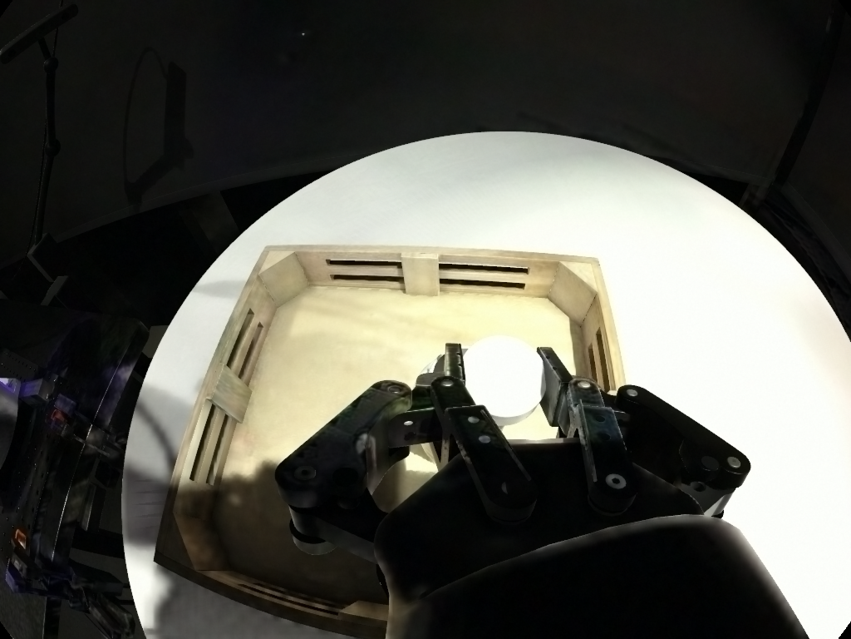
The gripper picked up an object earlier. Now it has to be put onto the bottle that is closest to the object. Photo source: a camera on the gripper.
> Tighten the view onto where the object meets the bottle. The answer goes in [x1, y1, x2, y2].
[380, 260, 640, 520]
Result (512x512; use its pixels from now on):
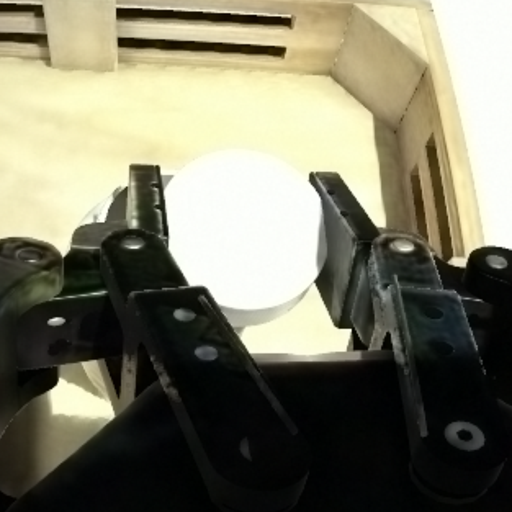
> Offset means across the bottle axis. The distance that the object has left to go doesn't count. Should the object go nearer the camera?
No
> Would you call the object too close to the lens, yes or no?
Yes
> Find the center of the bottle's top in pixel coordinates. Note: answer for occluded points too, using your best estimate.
(168, 228)
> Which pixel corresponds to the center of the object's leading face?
(235, 245)
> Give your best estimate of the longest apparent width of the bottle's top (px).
141 px
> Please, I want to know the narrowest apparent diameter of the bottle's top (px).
125 px
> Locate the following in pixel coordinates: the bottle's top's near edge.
(153, 293)
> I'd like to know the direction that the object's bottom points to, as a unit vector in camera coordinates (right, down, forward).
[0.00, 0.57, 0.82]
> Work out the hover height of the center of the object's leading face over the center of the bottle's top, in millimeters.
6.8 mm
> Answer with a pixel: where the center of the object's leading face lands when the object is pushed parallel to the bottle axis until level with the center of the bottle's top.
(232, 257)
